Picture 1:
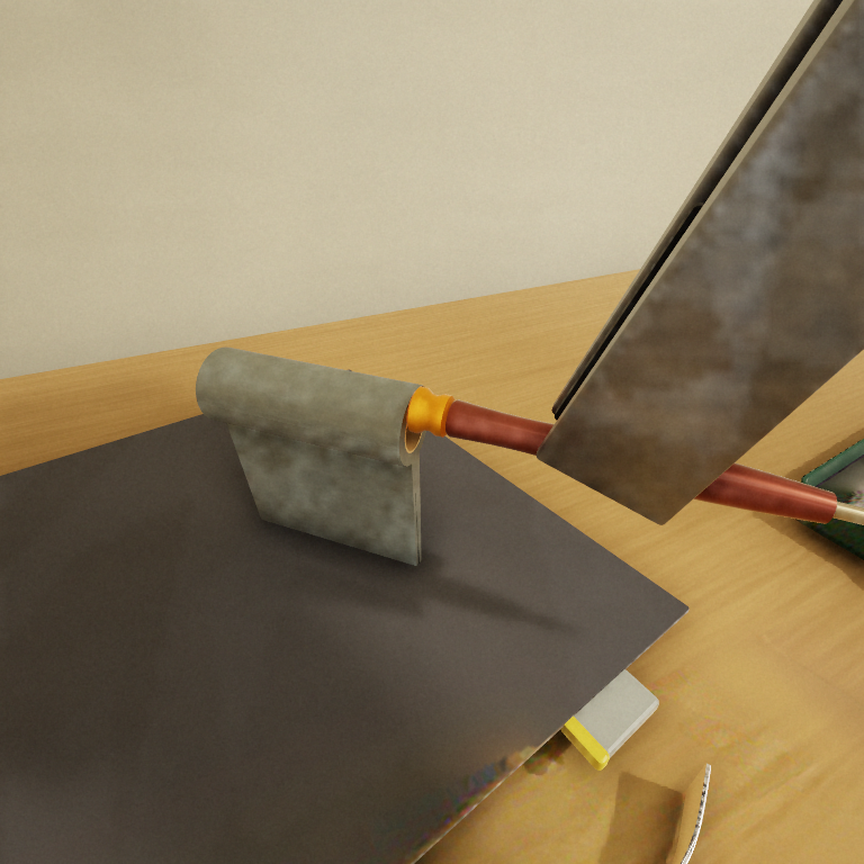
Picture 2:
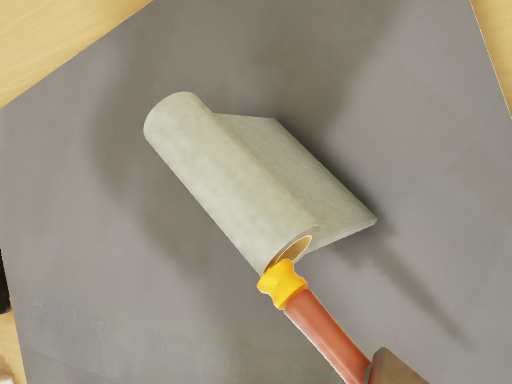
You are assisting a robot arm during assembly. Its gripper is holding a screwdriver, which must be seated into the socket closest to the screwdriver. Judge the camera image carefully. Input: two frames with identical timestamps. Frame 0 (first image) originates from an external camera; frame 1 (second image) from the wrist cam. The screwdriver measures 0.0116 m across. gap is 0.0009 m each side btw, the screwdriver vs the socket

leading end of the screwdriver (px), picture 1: x=414, y=408
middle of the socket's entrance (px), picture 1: x=415, y=426
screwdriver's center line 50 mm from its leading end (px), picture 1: x=621, y=458
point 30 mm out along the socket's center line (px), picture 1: x=527, y=450
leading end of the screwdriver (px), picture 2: x=271, y=271
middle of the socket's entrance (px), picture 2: x=292, y=253
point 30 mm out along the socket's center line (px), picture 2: x=367, y=337
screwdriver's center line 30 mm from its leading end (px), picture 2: x=349, y=361
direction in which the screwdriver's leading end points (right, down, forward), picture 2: [-0.63, -0.68, 0.37]
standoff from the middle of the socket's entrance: 1 mm
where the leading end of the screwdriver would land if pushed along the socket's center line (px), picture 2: x=268, y=267
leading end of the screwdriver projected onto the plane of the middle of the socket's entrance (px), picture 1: x=409, y=407
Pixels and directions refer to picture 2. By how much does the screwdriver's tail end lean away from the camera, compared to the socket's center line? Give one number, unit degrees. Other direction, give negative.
2
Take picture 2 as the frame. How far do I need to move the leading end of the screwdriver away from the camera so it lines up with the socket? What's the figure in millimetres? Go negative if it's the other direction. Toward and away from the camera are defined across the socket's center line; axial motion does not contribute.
5
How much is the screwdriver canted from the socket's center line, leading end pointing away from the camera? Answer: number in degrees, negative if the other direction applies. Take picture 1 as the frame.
0
